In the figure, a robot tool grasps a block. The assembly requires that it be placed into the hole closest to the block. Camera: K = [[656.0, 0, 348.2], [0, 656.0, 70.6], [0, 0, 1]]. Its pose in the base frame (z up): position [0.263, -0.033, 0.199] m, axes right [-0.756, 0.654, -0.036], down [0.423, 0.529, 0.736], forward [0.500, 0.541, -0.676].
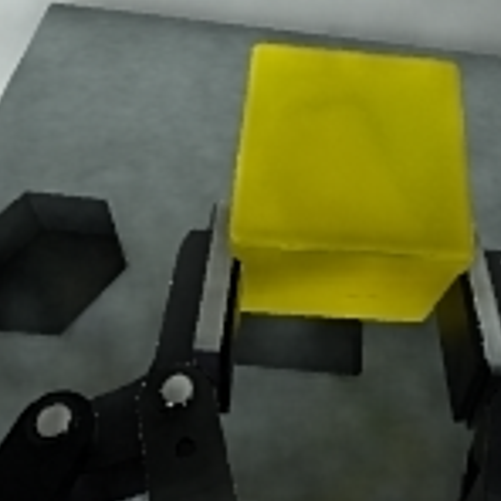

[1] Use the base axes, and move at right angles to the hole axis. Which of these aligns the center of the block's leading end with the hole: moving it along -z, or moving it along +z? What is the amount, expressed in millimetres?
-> +z, 4 mm
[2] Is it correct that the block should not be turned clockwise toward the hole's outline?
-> No
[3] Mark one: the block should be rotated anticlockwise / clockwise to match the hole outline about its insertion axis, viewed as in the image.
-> clockwise
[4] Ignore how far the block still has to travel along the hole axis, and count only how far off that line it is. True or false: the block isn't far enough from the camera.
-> False
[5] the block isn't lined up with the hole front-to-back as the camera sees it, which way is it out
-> back, away from the camera
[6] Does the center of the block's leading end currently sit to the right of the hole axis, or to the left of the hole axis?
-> right
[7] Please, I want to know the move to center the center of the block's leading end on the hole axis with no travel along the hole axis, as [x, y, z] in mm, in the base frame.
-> [8.1, -9.0, 3.7]
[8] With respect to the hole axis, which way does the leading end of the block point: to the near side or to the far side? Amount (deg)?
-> far side, 7°
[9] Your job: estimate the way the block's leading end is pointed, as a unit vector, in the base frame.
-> [0.74, 0.66, -0.12]
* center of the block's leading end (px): (331, 226)
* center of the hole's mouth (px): (282, 281)
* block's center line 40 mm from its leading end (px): (349, 160)
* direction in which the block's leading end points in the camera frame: [-0.12, 0.57, 0.81]
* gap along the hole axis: 30 mm
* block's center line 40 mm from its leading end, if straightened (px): (349, 141)
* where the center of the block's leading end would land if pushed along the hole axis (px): (321, 273)
